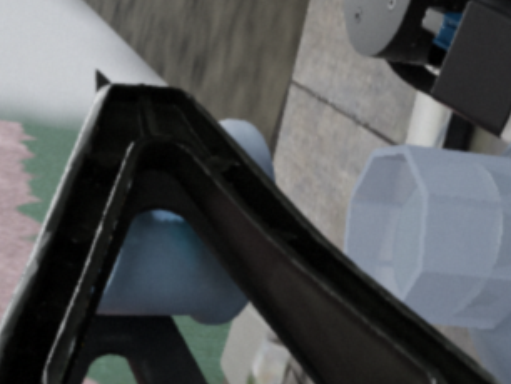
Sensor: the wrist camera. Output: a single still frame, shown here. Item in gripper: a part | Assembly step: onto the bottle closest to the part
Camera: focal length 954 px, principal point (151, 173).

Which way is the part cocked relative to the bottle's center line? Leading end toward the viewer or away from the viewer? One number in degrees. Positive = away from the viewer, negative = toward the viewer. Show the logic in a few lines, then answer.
If it were straight, the part would be seen about 72° from end-on
It's seen about 65° from end-on
Its rear end leans 72 - 65 = 7° toward the viewer, so its leading end points away from the viewer
Answer: 7
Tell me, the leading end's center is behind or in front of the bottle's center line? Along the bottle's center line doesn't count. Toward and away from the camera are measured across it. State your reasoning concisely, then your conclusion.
Leading end at (223, 222), bottle at (381, 229)
Gap along the axis ≈ 22.7 mm
Pushed straight on, it lands at (353, 238)
Its miss has a component of 26.5 px away from the viewer
Scale that way ≈ 2.81 px/mm
Offset = 26.5 / 2.81 = 9.4 mm
Answer: Behind
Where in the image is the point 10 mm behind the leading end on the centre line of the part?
(165, 214)
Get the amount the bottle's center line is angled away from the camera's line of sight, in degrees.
63°
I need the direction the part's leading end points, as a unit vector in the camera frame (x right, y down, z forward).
[0.93, 0.13, 0.36]
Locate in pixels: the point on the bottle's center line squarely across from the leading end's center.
(243, 211)
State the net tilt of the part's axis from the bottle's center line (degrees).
8°
